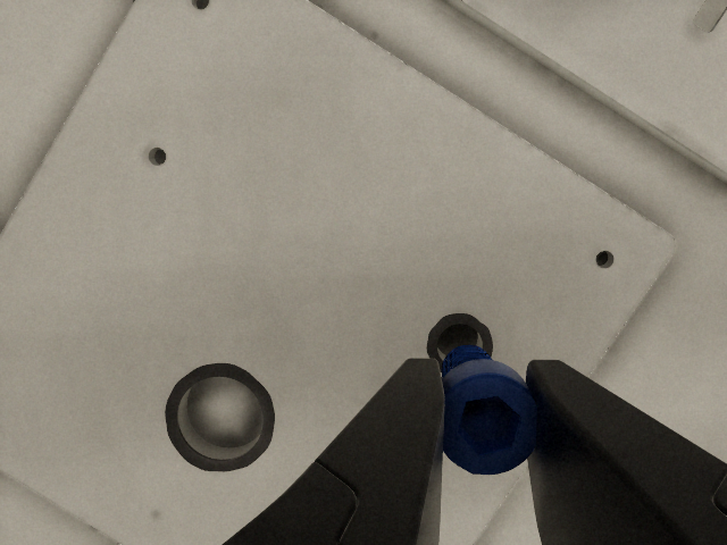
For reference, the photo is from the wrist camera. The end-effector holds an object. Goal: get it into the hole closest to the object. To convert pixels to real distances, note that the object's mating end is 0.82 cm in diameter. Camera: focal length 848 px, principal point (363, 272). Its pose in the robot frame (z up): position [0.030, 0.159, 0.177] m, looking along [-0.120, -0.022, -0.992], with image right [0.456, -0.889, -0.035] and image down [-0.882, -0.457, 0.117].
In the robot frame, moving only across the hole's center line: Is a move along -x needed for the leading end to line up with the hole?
yes
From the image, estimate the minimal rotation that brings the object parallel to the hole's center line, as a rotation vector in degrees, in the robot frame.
[0, 0, 0]
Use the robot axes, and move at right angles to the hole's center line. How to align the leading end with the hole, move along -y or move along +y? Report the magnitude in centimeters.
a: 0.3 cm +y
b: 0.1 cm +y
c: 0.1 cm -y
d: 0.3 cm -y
d
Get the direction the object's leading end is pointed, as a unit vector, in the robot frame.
[0.00, 0.00, -1.00]
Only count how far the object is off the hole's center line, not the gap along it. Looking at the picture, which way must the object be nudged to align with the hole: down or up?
Down
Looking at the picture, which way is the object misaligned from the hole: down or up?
Up
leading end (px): (467, 369)
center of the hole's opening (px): (459, 346)
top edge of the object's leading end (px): (467, 343)
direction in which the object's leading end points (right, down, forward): [0.03, -0.12, 0.99]
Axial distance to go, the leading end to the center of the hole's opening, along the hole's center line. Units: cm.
Unclear from nearly end-on: roughly 3.1 to 4.8 cm. A side view would help.
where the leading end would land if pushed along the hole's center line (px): (452, 329)
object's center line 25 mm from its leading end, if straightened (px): (484, 416)
